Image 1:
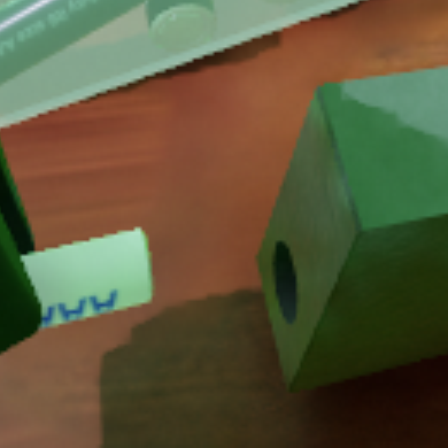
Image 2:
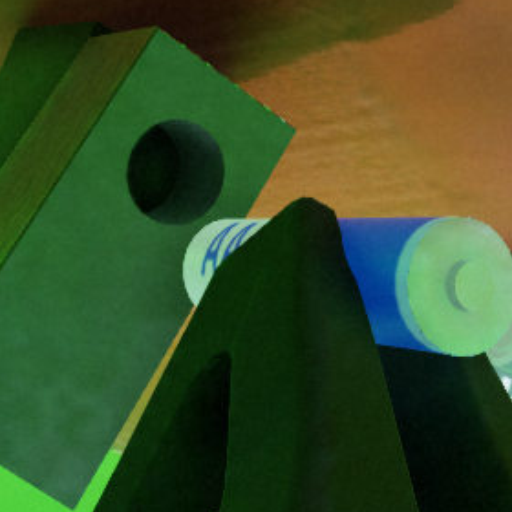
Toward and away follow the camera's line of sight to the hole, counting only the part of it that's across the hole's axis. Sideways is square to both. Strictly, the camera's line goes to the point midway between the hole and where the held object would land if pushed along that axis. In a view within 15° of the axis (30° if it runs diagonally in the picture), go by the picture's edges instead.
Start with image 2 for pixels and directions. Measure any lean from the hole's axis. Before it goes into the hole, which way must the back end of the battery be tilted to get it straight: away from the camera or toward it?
The back end must be tilted 2° toward the camera.
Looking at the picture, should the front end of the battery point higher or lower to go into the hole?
higher
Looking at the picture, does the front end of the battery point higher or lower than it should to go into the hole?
lower
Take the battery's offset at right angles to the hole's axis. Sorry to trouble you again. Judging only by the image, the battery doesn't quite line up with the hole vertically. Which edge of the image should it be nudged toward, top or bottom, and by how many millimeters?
Top, 9 mm
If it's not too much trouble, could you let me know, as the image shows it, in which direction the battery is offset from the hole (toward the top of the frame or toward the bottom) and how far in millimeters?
Toward the bottom of the frame, 9 mm
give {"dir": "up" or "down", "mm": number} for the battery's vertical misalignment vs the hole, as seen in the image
{"dir": "down", "mm": 9}
